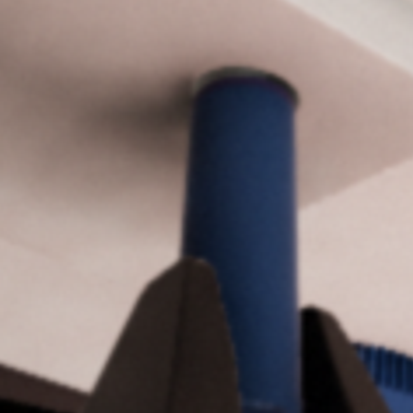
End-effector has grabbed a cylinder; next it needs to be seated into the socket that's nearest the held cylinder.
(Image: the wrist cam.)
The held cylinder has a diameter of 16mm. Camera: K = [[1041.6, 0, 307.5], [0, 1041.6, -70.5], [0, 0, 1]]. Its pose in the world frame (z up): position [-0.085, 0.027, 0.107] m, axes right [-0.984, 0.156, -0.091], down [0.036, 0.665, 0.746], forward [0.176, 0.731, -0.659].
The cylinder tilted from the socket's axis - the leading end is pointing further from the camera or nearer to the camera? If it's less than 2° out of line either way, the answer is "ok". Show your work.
If it were straight, the cylinder would be seen about 59° from end-on
It's seen about 51° from end-on
Its tail end leans 59 - 51 = 8° nearer to the camera, so its leading end points further from the camera
Answer: further
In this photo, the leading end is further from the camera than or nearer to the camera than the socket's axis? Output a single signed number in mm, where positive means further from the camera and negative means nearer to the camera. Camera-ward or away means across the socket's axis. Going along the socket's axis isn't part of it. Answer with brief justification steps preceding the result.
Leading end at [243, 107], socket at [245, 97]
Gap along the axis ≈ 3.0 mm
Pushed straight in, it lands at [245, 91]
Its miss has a component of 6.6 px nearer to the camera
Scale that way ≈ 3.43 px/mm
Offset = 6.6 / 3.43 = 1.9 mm
Answer: -1.9
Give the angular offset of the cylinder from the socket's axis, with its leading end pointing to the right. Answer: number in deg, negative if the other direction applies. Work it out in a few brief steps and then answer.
Leading end at [243, 107]
30 mm back along its center line: [238, 286]
If it were straight, that would be at [213, 298]
The difference has a component of 22.2 px to the right
At about 7.5 px/mm, that's 22.2 / 7.5 = 3.0 mm
Its tail end leans asin(3.0 / 30) = 6° that way, so its leading end points to the left
Answer: -6
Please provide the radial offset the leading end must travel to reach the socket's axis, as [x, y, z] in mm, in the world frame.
[0.4, 1.9, 0.0]
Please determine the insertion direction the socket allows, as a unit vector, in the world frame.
[0.00, 0.00, -1.00]
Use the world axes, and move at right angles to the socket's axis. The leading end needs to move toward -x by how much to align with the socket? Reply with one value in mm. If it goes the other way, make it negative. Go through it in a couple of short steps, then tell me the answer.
Move to the right ≈ 0.1 mm, along [-0.96, 0.28, 0.00]
Move further from the camera ≈ 1.9 mm, along [0.28, 0.96, 0.00]
x: 0.1 × -0.96 + 1.9 × 0.28 = 0.4 mm
Answer: -0.4
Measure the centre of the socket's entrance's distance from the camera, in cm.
16.6 cm
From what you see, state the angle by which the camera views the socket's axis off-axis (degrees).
58°
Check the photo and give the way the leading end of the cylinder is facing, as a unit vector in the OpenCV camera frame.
[-0.03, -0.66, 0.75]
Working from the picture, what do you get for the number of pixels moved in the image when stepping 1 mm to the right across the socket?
6.4
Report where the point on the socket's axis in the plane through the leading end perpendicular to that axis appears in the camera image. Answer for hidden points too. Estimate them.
[242, 114]
